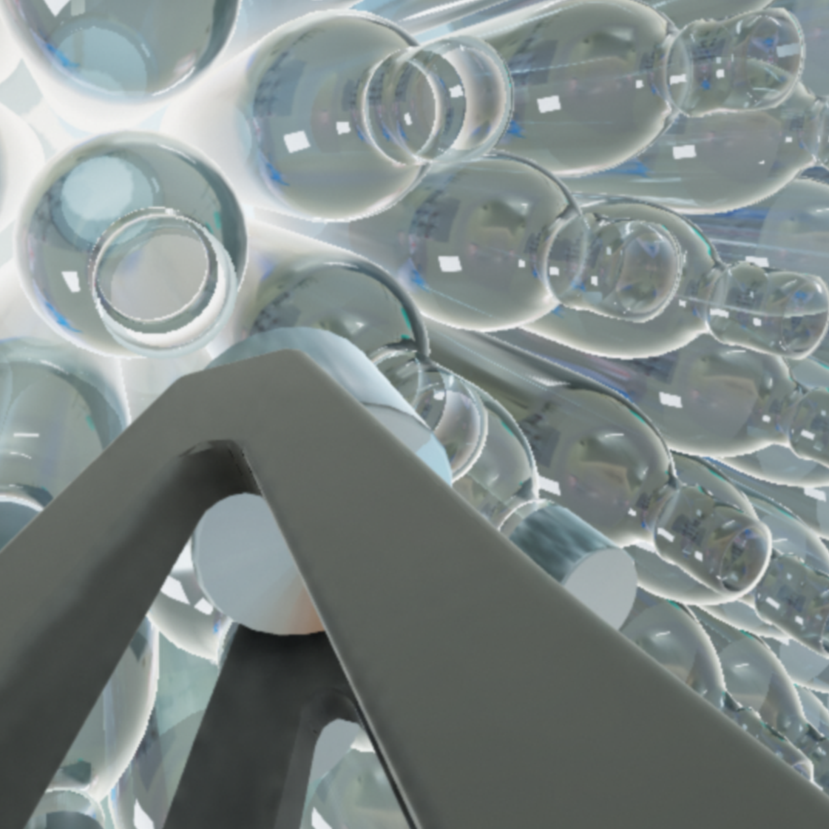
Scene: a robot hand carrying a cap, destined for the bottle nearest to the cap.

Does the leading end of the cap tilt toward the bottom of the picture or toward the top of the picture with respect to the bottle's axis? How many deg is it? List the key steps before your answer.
Leading end at x=282, y=425
10 mm back along its center line: x=308, y=480
If it were straight, that would be at x=314, y=467
The difference has a component of 12.4 px toward the bottom of the picture
At about 8.34 px/mm, that's 12.4 / 8.34 = 1.5 mm
Its rear end leans asin(1.5 / 10) = 9° that way, so its leading end points toward the top of the picture
Answer: Up, 9 degrees

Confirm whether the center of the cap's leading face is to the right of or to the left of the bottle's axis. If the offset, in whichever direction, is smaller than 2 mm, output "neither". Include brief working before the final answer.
Leading end at x=282, y=425, bottle at x=169, y=291
Gap along the axis ≈ 30.3 mm
Pushed straight on, it lands at x=224, y=348
Its miss has a component of 53.4 px to the right
Scale that way ≈ 5.57 px/mm
Offset = 53.4 / 5.57 = 9.6 mm
Answer: Right

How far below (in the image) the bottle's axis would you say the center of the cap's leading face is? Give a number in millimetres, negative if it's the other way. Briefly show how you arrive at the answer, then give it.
Leading end at x=282, y=425, bottle at x=169, y=291
Gap along the axis ≈ 30.3 mm
Pushed straight on, it lands at x=224, y=348
Its miss has a component of 62.3 px toward the bottom of the picture
Scale that way ≈ 5.46 px/mm
Offset = 62.3 / 5.46 = 11.4 mm
Answer: 11.4

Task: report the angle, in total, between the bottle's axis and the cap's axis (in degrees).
9 degrees
